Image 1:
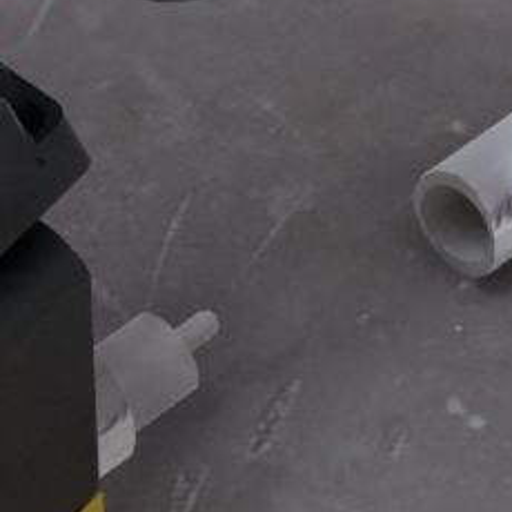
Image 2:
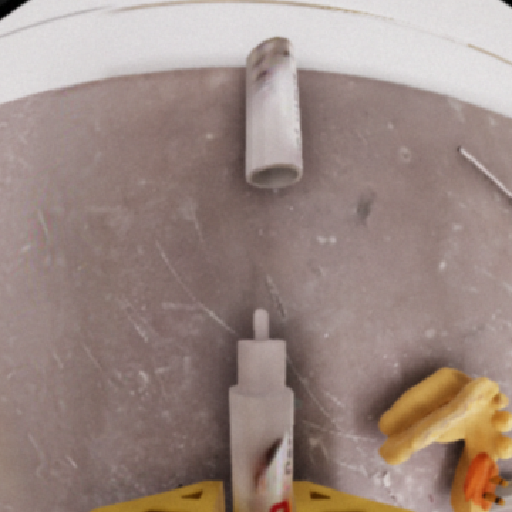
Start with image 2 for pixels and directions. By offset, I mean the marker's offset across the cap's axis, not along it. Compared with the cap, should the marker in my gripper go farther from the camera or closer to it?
It should go farther from the camera.
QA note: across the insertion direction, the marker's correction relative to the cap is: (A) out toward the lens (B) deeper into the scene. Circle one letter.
B
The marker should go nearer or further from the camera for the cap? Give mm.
Further, 7 mm.
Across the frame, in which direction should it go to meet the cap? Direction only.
right
